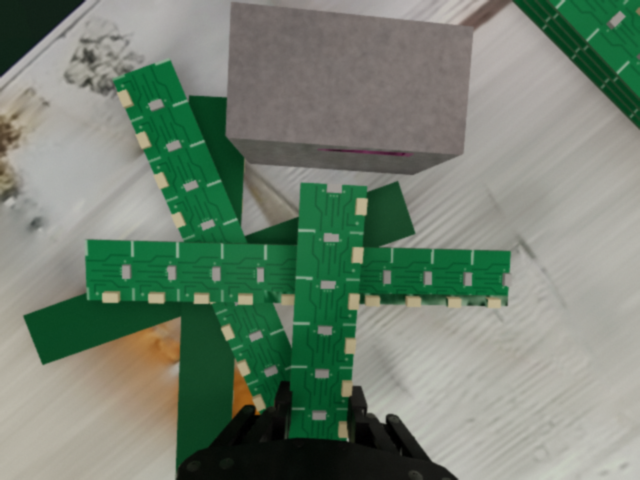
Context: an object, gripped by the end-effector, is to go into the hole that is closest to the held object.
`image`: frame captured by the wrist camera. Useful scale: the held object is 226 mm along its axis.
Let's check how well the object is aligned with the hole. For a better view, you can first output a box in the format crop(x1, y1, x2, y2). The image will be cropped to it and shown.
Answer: crop(200, 110, 530, 440)
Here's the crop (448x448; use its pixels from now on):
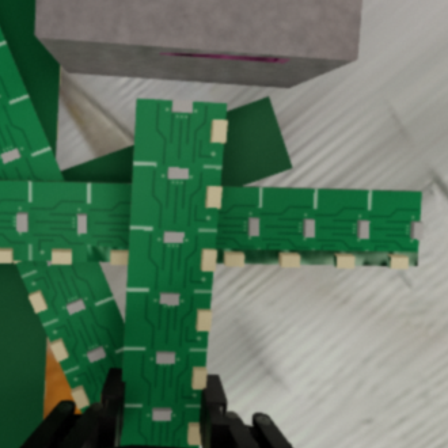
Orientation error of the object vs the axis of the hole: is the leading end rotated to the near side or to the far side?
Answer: near side
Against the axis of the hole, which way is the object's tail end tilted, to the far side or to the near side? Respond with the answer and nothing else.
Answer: far side
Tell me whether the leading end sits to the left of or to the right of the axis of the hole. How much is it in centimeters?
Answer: left, 1.2 cm
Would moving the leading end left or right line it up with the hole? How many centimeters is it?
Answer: right, 1.2 cm
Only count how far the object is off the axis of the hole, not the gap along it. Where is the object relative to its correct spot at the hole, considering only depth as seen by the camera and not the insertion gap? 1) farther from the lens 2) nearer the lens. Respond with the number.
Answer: 1
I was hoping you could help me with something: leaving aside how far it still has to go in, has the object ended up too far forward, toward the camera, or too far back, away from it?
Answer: back
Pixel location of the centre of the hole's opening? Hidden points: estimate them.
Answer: (224, 56)
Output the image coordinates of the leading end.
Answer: (182, 100)
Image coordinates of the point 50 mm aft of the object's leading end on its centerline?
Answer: (173, 244)
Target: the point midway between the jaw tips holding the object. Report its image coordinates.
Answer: (162, 397)
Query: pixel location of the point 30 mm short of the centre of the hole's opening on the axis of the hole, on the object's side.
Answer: (218, 157)
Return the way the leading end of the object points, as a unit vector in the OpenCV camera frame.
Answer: [0.06, -0.99, -0.13]
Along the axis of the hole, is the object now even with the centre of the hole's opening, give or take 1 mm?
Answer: no
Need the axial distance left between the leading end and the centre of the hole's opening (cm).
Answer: 1.2 cm
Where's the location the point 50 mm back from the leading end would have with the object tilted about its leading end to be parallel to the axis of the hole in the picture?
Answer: (173, 247)
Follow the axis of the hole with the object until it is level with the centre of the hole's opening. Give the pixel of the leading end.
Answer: (184, 65)
